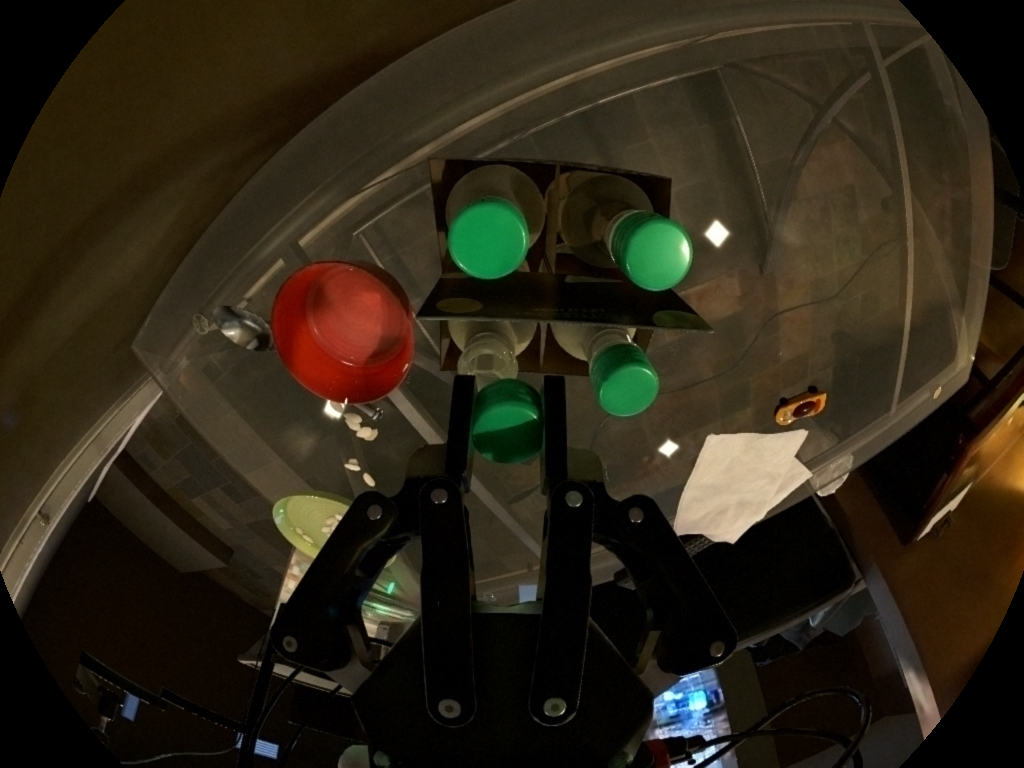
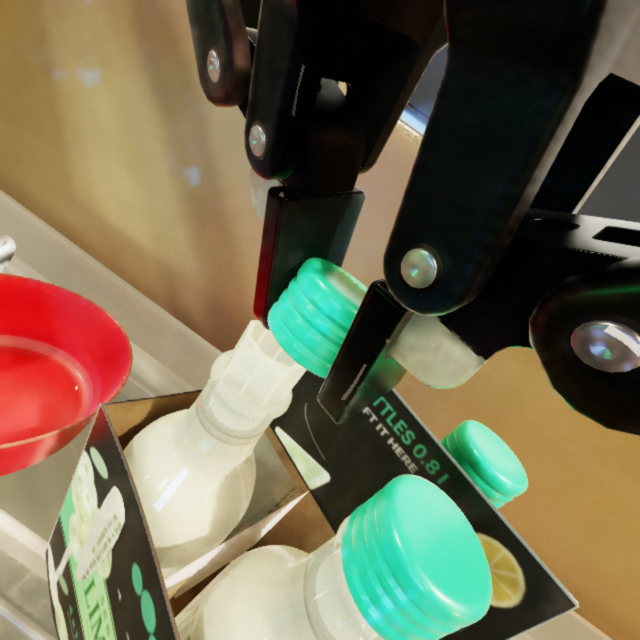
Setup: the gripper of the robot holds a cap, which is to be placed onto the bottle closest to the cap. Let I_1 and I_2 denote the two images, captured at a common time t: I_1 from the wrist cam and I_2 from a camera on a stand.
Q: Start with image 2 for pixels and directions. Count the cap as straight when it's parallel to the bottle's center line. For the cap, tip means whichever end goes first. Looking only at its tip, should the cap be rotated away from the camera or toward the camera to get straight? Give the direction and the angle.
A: Away from the camera, 5°

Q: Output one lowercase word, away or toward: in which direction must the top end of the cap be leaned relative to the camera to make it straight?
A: toward

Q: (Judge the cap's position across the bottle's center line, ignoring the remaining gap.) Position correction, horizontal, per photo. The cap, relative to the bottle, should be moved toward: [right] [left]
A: Left

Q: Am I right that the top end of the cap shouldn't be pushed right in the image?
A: Yes

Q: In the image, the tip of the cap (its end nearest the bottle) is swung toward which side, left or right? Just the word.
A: left

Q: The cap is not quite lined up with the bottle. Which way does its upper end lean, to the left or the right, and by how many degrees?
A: To the right, 3°

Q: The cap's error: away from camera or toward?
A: Toward the camera.
